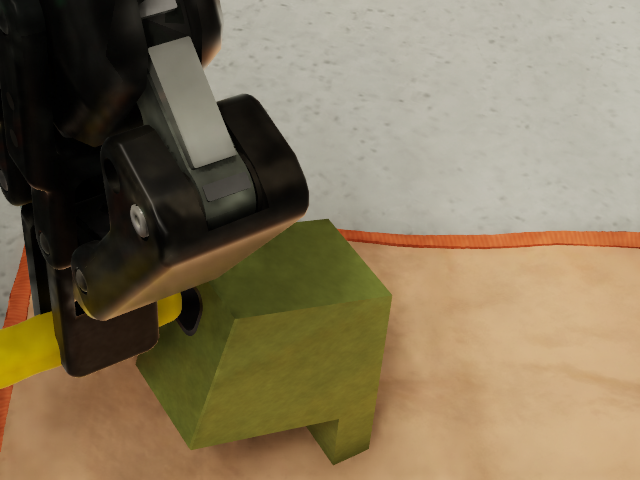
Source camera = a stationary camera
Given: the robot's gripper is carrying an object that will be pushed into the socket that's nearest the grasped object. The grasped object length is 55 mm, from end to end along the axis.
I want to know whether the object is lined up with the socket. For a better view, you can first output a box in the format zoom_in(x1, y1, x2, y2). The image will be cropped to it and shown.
zoom_in(40, 140, 330, 430)
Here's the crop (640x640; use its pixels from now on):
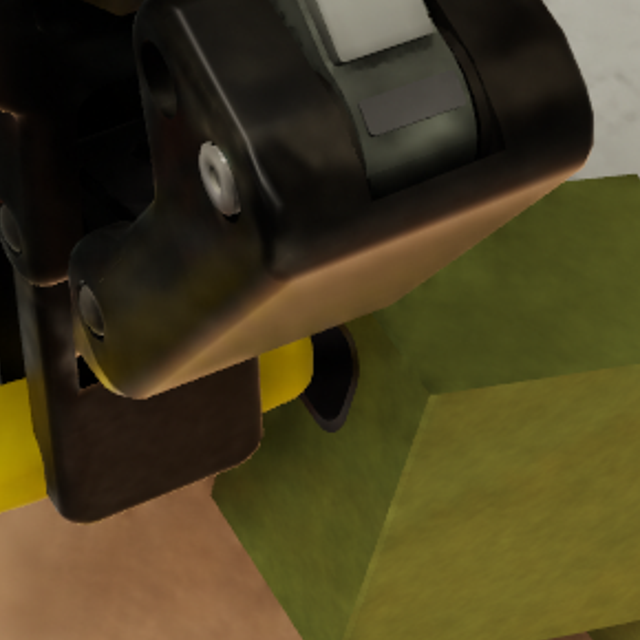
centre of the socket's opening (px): [320, 359]
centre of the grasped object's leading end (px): [299, 334]
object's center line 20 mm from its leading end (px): [125, 401]
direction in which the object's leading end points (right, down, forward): [0.85, -0.33, 0.41]
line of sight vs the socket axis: 60 degrees
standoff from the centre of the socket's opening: 3.7 mm
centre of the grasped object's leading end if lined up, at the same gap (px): [290, 364]
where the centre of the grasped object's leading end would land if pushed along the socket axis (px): [330, 330]
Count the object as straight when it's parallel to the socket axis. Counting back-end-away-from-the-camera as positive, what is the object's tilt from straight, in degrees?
11 degrees
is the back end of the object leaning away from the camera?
yes
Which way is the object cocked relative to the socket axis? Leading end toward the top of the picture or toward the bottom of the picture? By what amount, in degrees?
13 degrees up
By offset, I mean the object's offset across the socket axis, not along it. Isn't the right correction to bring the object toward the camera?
No
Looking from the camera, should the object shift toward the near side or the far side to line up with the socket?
Far side
